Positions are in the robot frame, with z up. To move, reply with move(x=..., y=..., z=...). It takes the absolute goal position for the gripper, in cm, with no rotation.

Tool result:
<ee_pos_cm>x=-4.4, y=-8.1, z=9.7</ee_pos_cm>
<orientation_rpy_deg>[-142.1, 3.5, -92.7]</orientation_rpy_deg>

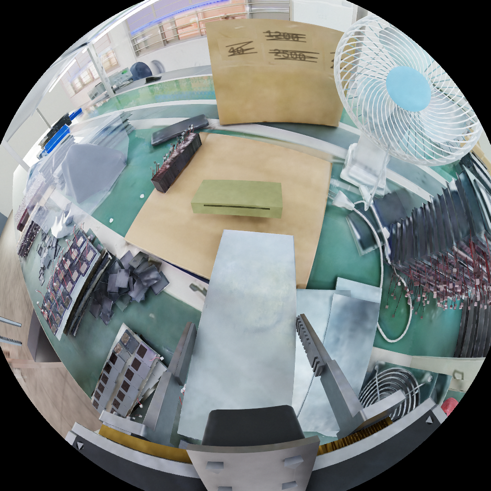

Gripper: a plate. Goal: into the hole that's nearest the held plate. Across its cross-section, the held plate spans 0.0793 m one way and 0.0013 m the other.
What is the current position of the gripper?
x=-4.4, y=-8.1, z=9.7
